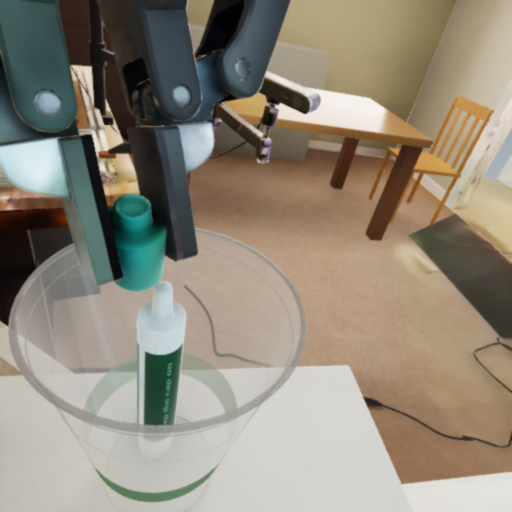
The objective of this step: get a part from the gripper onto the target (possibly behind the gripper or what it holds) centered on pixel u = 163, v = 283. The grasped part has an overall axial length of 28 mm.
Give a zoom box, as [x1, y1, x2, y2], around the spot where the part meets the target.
[30, 150, 210, 330]
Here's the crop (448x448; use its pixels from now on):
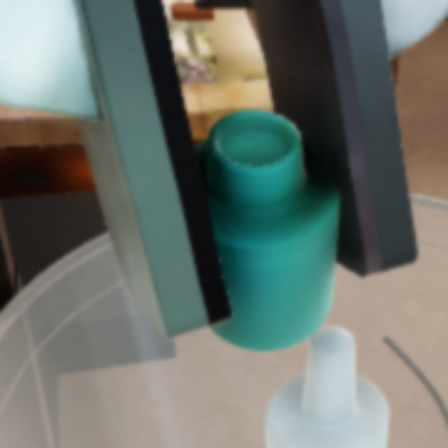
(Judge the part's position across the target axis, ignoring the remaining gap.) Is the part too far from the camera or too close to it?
Too close to the camera, by 2 mm.
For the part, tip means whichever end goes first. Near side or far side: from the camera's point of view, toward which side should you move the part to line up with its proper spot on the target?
Far side
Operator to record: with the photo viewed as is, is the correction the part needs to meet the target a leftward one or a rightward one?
Rightward
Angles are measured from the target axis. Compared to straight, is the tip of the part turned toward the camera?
No
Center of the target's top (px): [333, 332]
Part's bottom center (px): [266, 296]
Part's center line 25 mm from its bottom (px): [256, 155]
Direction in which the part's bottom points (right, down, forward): [-0.19, 0.65, 0.73]
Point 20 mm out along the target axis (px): [339, 213]
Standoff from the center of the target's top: 8 mm
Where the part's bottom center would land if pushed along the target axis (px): [265, 342]
